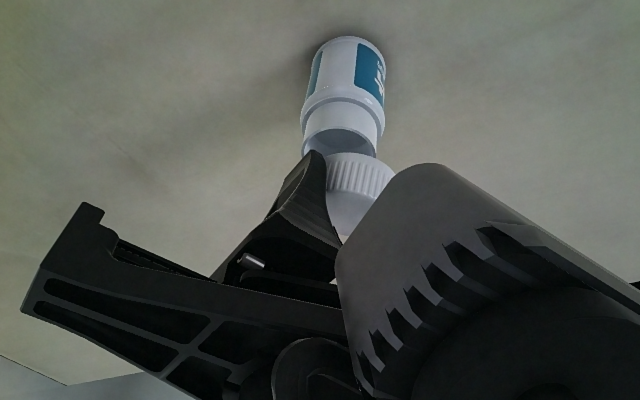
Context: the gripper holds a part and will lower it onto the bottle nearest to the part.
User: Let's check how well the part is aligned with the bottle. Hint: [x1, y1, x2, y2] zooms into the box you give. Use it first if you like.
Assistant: [270, 100, 450, 280]
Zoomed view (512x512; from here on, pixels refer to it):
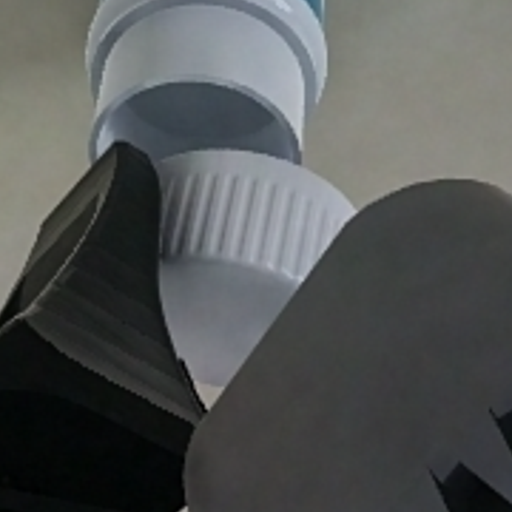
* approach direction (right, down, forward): [0.11, -0.72, 0.68]
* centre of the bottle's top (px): (194, 160)
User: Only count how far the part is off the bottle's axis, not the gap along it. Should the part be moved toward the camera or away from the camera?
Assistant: toward the camera
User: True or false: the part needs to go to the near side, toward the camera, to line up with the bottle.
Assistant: True
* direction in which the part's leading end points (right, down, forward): [0.20, -0.82, 0.53]
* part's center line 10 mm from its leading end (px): (231, 282)
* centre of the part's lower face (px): (242, 226)
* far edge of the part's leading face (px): (236, 291)
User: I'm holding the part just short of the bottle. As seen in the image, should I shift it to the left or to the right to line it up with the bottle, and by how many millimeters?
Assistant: To the left, 8 mm
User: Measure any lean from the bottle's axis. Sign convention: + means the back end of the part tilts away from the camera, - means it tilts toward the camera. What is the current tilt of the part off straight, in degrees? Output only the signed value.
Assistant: +11
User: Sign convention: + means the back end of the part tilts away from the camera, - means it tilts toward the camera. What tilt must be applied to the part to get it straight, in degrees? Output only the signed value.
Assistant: -11
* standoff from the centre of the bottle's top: 4 mm
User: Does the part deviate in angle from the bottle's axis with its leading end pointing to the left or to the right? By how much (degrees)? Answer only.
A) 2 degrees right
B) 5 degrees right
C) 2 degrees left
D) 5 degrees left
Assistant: B
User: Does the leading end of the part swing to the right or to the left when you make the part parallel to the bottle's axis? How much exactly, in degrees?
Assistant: left, 5 degrees
